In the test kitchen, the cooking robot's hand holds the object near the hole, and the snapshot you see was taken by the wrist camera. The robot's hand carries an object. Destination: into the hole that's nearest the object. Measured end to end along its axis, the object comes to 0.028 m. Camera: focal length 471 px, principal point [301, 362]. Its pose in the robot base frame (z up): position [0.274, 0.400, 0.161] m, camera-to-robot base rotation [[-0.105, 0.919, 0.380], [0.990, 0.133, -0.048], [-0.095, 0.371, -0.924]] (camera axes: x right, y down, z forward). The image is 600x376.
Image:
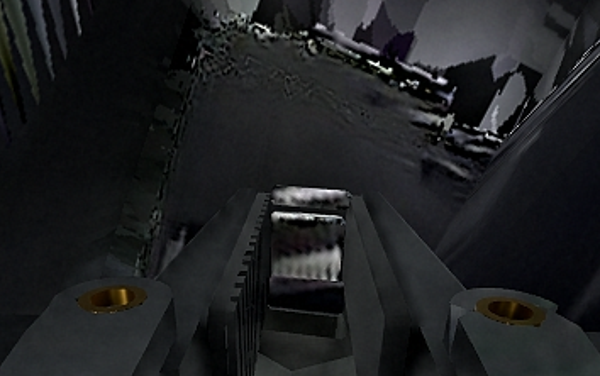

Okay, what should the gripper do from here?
Swing the object's tail end 17° nearer to the camera, pivoting on its leading end. Then push it straight in.
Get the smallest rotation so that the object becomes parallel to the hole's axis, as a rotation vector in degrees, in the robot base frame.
[0, 16, -1]
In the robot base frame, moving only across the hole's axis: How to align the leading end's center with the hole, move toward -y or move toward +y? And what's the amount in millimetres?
0 mm
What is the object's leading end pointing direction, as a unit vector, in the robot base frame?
[1.00, 0.01, -0.08]
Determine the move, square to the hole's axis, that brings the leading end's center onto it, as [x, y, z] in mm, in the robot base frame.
[-0.1, -0.2, -0.3]
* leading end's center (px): [303, 308]
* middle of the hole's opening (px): [302, 315]
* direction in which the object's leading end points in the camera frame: [-0.08, 0.89, 0.45]
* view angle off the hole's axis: 53°
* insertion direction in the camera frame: [-0.06, 0.73, 0.68]
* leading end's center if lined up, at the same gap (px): [302, 307]
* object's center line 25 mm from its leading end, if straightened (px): [311, 212]
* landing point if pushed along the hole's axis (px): [302, 315]
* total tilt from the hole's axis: 17°
